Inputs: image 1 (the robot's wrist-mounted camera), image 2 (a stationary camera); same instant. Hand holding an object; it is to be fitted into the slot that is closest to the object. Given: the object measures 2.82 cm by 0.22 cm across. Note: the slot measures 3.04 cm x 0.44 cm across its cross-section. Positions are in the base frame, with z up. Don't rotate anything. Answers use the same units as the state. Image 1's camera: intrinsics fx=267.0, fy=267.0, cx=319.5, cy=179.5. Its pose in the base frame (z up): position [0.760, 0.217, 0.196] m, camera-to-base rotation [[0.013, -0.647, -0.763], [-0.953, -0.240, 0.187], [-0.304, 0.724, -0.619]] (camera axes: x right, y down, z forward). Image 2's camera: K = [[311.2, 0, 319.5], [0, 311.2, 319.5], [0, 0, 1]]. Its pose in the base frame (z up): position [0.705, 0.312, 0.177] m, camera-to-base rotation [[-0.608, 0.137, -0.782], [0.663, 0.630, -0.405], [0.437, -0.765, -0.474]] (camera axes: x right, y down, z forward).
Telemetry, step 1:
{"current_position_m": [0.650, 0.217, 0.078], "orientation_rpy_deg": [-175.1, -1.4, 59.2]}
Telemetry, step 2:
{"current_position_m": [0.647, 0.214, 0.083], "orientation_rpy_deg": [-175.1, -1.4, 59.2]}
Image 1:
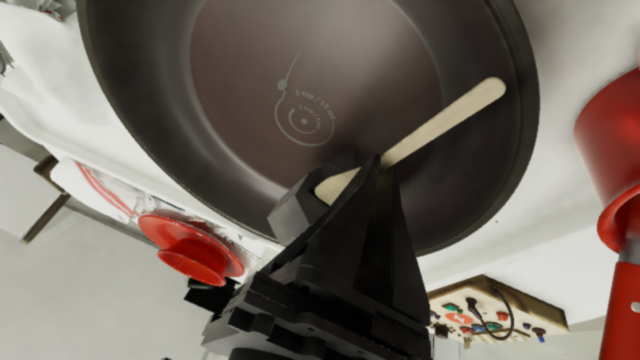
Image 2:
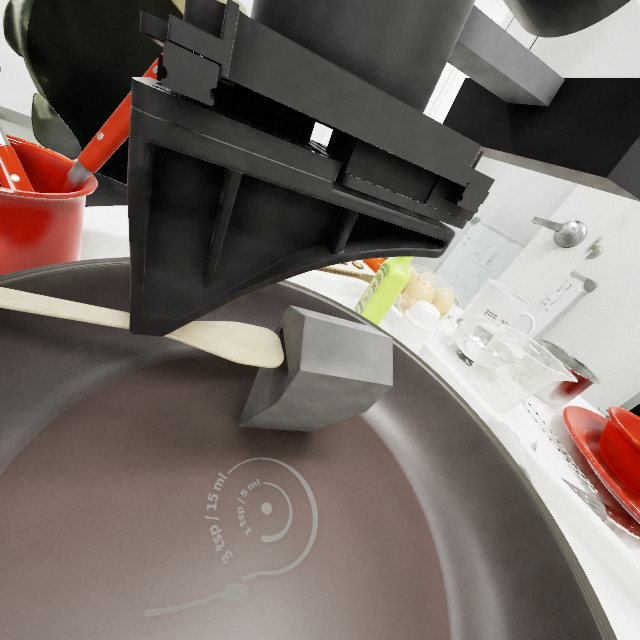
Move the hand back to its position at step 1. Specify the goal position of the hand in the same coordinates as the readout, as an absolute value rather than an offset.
[0.650, 0.217, 0.078]

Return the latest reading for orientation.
[-175.1, -1.4, 59.2]

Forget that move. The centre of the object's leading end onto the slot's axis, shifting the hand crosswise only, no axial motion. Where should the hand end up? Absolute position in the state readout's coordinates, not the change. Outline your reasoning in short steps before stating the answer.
Now at [0.647, 0.214, 0.083]
Move by [0.000, 0.001, 0.000]
x: 0.647 + 0.000 = 0.647
y: 0.214 + 0.001 = 0.215
z: 0.083 + 0.000 = 0.083
Answer: [0.647, 0.215, 0.083]
